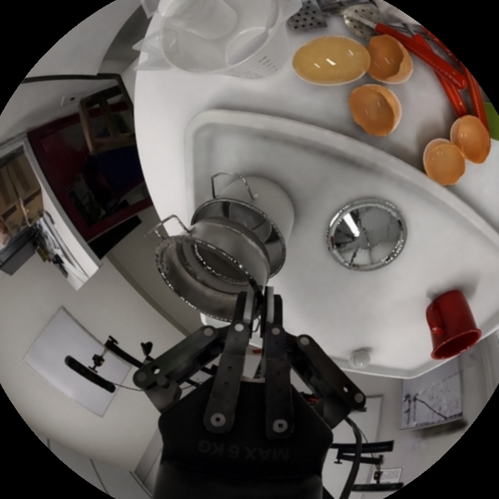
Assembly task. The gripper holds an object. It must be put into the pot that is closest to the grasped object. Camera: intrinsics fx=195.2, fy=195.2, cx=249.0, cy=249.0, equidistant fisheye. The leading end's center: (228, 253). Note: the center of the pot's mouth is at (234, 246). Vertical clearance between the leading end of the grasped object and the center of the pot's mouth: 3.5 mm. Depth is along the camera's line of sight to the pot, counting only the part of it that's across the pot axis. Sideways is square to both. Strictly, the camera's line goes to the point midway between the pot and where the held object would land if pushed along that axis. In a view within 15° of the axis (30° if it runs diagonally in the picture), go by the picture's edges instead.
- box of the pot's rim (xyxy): [193, 202, 282, 280]
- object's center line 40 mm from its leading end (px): (208, 283)
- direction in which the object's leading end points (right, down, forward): [0.34, -0.61, 0.72]
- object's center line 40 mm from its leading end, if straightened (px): (209, 284)
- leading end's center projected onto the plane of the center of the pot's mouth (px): (230, 250)
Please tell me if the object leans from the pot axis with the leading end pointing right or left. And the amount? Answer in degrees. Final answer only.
right, 1°
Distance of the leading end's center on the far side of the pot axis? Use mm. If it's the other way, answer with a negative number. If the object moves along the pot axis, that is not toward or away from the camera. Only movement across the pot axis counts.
8
